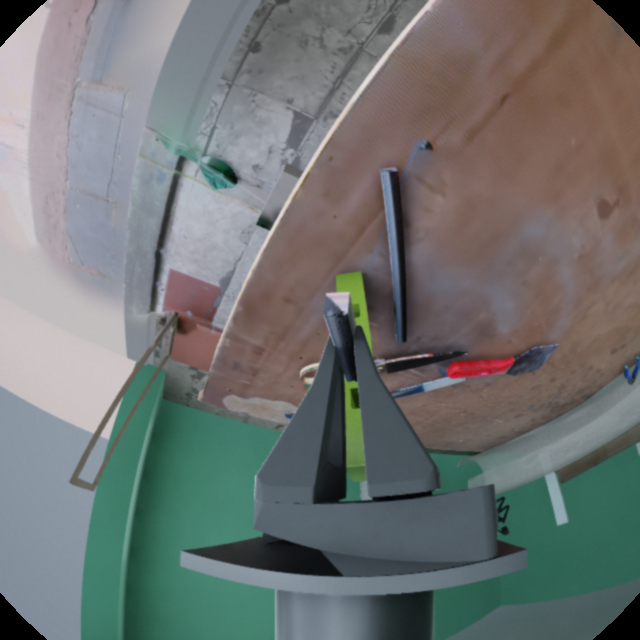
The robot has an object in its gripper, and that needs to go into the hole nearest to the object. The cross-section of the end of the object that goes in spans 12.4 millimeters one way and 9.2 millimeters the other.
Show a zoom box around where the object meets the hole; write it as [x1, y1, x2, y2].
[300, 320, 430, 450]
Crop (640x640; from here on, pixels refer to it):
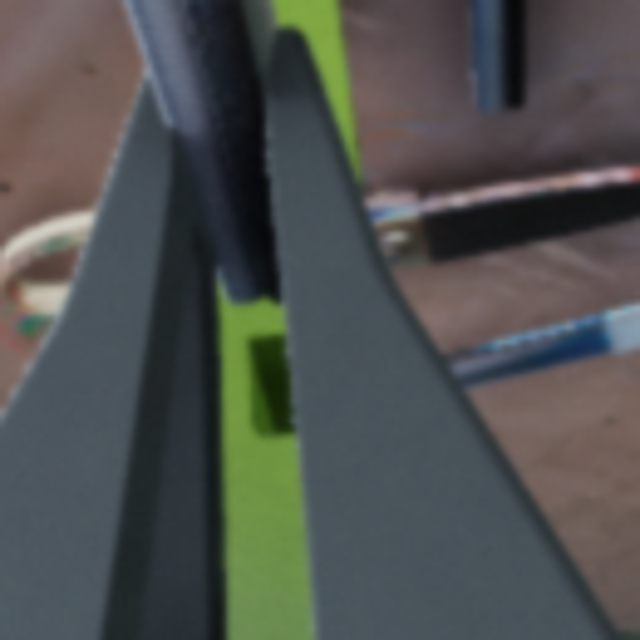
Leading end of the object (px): [268, 257]
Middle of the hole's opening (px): [293, 382]
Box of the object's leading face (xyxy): [222, 210, 313, 305]
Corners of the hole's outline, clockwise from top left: [247, 337], [333, 327], [342, 428], [252, 438]
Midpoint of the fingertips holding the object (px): [231, 73]
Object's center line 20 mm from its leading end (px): [245, 160]
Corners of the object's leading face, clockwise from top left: [232, 210], [313, 210], [307, 305], [222, 304]
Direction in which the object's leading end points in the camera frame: [0.21, 0.62, 0.76]
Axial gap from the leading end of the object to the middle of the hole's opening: 32 mm
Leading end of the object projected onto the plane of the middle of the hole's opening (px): [298, 382]
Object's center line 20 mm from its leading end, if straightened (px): [243, 153]

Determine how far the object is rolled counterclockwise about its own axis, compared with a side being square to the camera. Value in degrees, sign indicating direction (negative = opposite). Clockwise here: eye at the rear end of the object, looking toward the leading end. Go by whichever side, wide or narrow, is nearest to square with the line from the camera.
-16

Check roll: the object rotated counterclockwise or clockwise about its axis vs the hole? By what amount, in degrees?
8 deg clockwise

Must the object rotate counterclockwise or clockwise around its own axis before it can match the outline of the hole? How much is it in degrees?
8 deg counterclockwise

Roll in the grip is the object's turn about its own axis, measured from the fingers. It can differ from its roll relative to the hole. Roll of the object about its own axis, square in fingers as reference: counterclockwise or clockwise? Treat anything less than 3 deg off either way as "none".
Clockwise

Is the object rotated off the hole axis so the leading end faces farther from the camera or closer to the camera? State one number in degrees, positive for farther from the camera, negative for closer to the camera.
2

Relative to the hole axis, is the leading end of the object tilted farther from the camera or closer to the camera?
Farther
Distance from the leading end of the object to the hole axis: 1 mm
